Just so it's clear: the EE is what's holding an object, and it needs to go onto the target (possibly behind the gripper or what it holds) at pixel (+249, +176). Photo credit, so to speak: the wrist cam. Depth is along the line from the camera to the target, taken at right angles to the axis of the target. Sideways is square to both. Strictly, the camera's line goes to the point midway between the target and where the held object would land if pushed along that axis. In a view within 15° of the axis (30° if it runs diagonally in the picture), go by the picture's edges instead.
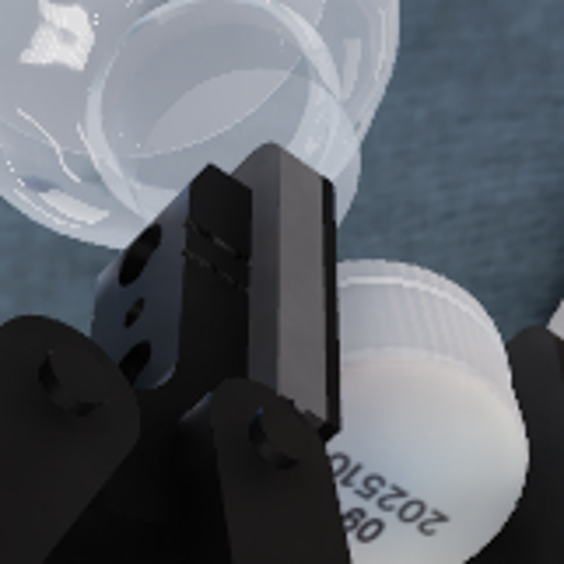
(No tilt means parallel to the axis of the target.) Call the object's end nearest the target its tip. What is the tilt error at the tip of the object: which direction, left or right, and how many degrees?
Right, 9.1°
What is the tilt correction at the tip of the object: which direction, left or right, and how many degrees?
Left, 9.1°
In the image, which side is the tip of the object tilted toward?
Right
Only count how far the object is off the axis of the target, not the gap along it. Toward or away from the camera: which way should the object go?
Toward the camera
